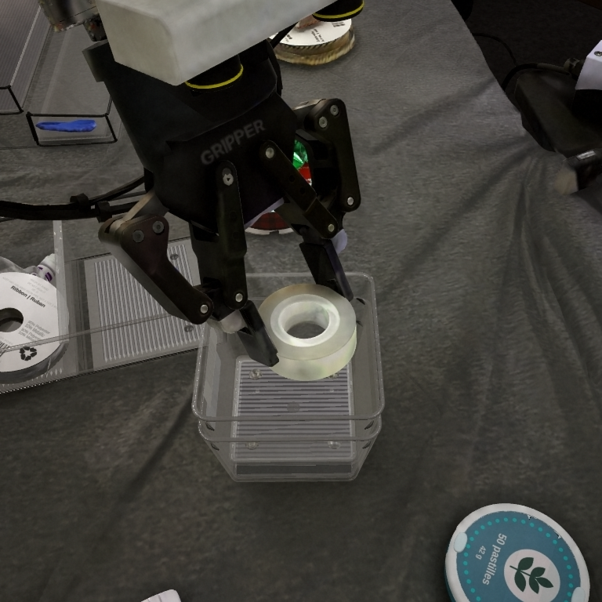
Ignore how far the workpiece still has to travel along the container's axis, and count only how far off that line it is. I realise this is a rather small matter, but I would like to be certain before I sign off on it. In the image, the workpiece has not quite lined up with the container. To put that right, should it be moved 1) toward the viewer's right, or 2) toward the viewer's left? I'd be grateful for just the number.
2
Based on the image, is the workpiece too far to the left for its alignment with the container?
No
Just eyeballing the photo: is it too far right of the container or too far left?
It's too far right.
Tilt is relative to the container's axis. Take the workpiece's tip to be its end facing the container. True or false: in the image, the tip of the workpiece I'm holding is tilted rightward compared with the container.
True
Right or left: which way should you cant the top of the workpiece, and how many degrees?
Right, 2.0 degrees
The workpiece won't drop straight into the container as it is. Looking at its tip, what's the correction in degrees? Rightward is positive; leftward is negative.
-2.0°
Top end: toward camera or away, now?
away
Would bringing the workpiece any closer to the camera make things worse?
Yes
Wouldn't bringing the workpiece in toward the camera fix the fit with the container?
No
